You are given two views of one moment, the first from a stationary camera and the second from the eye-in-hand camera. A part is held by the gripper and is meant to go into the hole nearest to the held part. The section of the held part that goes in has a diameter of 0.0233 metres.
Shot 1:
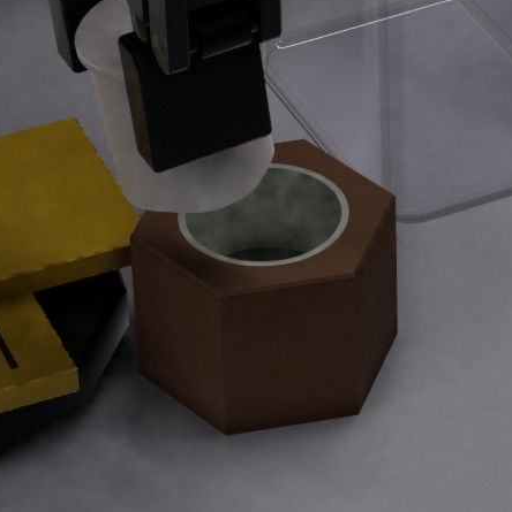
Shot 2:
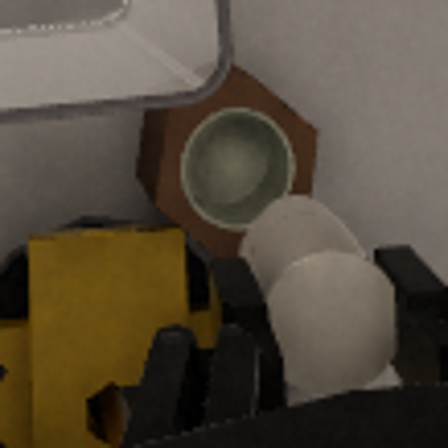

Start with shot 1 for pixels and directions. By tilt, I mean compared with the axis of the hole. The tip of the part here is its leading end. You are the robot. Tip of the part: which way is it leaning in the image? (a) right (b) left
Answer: a
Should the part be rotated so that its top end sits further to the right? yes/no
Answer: yes
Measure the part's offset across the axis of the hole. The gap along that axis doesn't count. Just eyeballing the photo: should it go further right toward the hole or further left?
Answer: It should go further right.
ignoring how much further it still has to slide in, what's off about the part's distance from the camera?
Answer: it's too close
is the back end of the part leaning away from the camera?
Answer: yes
